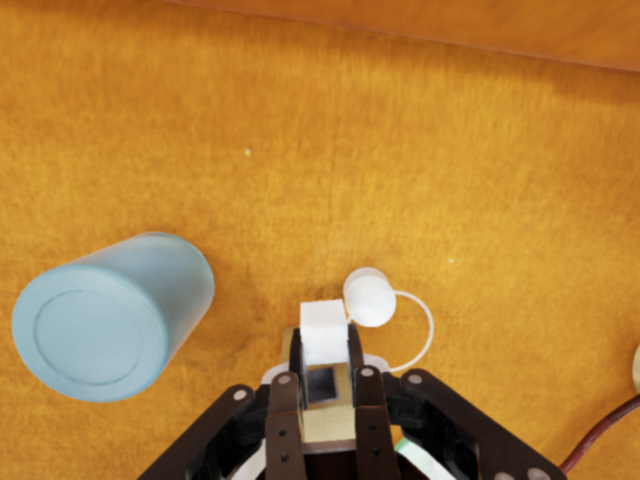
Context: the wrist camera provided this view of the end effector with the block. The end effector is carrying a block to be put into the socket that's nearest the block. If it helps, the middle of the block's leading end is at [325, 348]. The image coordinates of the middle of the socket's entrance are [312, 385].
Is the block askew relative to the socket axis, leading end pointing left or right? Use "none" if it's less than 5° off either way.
none
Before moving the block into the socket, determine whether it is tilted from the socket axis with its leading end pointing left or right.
Left
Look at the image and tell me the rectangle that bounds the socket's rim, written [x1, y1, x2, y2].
[290, 367, 336, 405]
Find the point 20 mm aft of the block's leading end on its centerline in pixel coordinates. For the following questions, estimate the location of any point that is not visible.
[323, 319]
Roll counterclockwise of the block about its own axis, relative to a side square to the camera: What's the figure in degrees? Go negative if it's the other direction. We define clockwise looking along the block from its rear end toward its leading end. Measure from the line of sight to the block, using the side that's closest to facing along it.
0
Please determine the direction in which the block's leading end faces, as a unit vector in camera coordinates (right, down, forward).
[0.07, 0.91, 0.40]
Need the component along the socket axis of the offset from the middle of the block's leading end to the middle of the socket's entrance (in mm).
23.8 mm
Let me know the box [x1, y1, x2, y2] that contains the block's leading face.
[304, 332, 349, 366]
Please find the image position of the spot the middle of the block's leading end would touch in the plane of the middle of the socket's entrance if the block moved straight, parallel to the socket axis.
[331, 382]
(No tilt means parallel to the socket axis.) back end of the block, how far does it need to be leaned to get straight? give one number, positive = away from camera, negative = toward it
+9°
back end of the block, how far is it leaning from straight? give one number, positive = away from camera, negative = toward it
-9°
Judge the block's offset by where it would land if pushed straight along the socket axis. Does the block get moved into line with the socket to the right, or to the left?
left
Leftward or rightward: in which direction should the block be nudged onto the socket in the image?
Leftward
